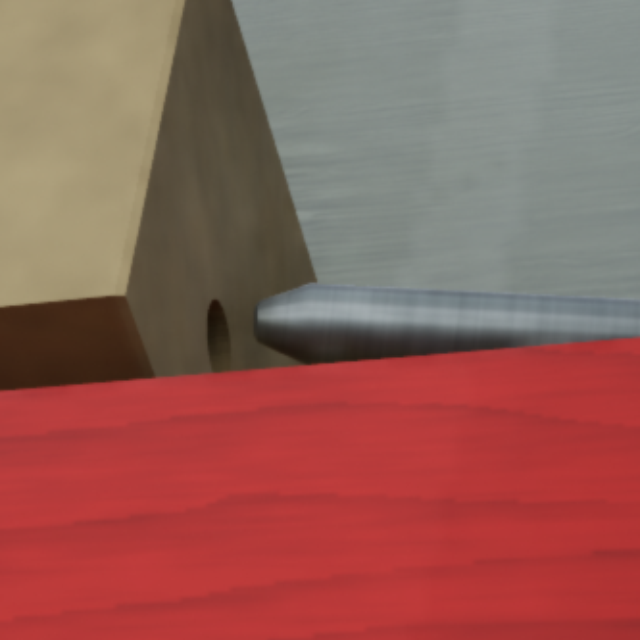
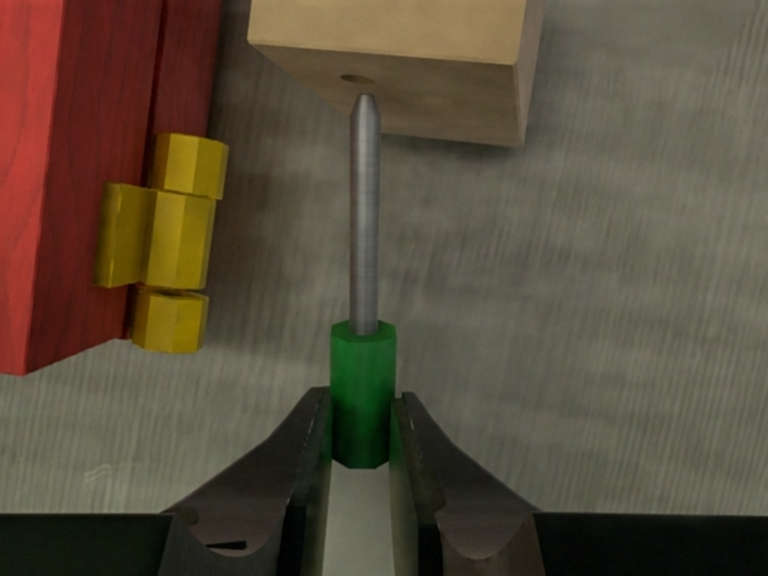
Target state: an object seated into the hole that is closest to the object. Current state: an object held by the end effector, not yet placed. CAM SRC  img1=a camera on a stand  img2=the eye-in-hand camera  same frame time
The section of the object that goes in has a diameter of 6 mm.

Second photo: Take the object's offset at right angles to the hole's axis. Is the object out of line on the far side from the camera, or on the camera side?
On the camera side, 0.6 mm.

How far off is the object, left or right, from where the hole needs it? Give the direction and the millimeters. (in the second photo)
1.9 mm right

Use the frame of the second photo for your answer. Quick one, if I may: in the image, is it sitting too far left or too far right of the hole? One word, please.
right

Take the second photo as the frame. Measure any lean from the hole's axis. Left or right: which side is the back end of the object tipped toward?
Right

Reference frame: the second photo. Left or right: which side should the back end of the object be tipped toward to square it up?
Left

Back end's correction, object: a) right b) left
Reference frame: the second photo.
b

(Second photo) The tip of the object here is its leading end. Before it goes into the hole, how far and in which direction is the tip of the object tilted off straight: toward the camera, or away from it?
13° toward the camera

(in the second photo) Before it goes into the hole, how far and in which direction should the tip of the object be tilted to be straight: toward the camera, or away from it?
13° away from the camera

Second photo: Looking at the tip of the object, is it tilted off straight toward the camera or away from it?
Toward
